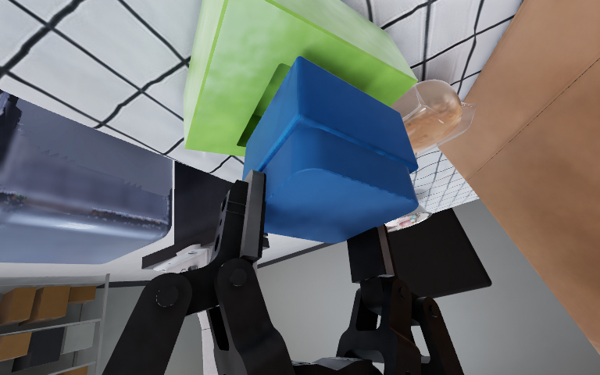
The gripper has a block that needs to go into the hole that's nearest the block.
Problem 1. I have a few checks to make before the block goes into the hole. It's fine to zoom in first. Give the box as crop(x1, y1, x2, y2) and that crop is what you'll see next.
crop(210, 0, 560, 350)
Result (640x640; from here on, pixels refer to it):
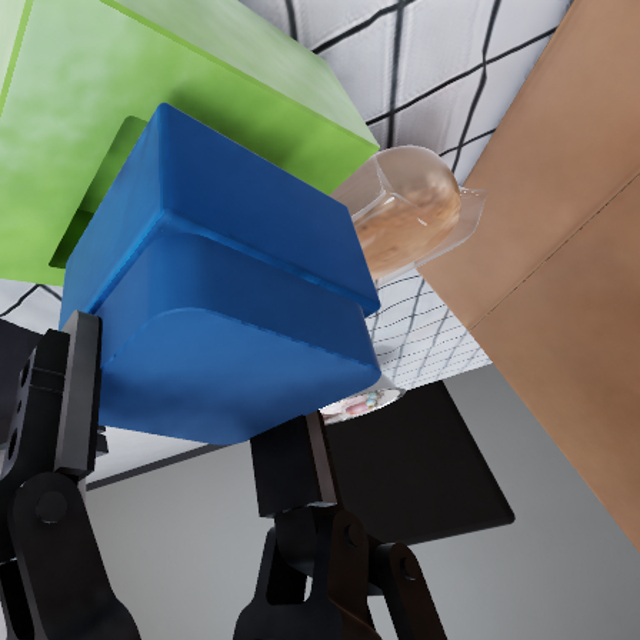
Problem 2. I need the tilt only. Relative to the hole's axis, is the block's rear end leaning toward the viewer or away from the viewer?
Toward
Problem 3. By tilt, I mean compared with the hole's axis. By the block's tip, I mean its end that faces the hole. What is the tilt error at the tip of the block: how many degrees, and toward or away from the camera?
8° away from the camera
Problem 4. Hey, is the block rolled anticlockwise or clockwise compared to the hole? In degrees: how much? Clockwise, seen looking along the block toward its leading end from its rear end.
0 degrees
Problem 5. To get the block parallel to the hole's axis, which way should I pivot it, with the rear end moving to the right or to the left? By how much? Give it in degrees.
Right, 10 degrees
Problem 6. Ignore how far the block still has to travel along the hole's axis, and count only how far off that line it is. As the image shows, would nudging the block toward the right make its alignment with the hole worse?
Yes
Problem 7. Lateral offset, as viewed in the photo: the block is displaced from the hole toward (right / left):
Right
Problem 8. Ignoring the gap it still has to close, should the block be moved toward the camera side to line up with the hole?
No
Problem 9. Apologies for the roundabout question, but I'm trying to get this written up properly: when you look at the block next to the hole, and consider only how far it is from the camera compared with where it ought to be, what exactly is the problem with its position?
It's too close to the camera
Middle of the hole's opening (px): (167, 225)
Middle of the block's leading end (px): (197, 235)
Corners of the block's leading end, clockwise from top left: (161, 96), (349, 205), (218, 314), (64, 262)
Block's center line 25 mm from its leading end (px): (203, 300)
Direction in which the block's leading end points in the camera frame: [-0.02, -0.86, 0.51]
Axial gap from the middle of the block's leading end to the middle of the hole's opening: 16.7 mm
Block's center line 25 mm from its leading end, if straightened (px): (219, 303)
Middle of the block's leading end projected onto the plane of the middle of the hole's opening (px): (184, 196)
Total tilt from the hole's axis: 13 degrees
